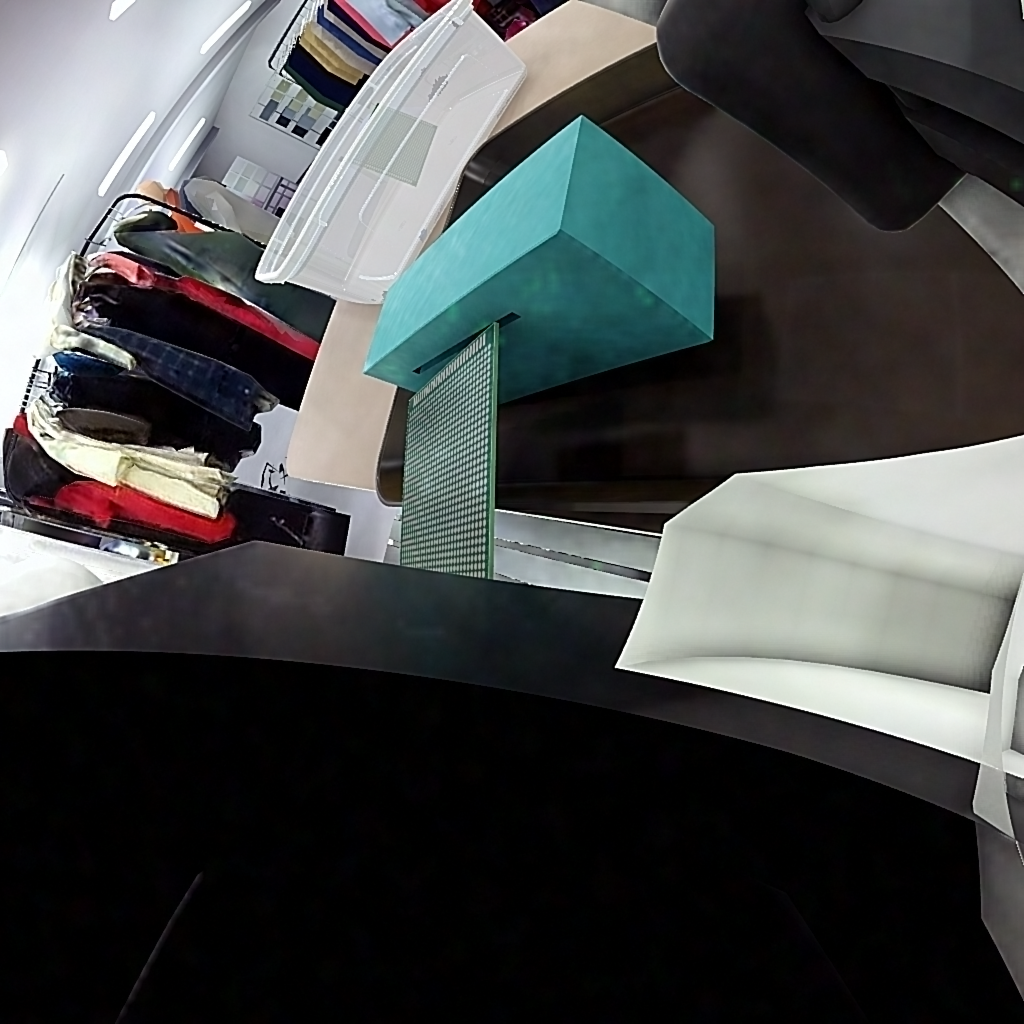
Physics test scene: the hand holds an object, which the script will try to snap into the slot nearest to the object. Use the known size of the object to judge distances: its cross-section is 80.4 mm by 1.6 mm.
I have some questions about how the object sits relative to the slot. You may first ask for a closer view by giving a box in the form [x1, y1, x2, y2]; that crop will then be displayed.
[210, 150, 620, 560]
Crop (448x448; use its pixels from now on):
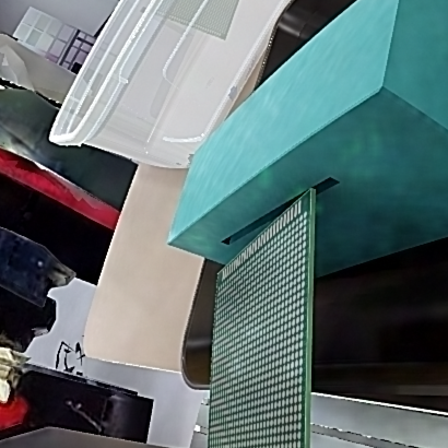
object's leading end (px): x=258, y=237
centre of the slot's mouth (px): x=270, y=216
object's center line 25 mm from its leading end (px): x=254, y=302
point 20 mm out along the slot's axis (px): x=258, y=265
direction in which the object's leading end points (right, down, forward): [0.01, -0.99, 0.17]
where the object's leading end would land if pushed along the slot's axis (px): x=263, y=215
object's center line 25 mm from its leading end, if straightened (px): x=242, y=301

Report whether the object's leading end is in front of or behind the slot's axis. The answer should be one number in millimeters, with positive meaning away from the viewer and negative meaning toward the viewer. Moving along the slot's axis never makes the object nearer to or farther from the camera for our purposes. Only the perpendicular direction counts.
0.9

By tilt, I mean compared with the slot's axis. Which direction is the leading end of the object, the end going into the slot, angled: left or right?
left

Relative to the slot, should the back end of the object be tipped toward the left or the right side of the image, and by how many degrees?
Toward the left side, 9 degrees

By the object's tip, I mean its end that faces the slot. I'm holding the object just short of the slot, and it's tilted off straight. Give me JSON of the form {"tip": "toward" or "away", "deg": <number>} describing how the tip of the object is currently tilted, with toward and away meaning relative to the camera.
{"tip": "away", "deg": 4}

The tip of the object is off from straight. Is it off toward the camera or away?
away

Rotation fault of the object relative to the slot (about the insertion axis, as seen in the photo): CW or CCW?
CCW

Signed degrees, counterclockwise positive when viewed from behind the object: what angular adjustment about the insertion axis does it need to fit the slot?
-4
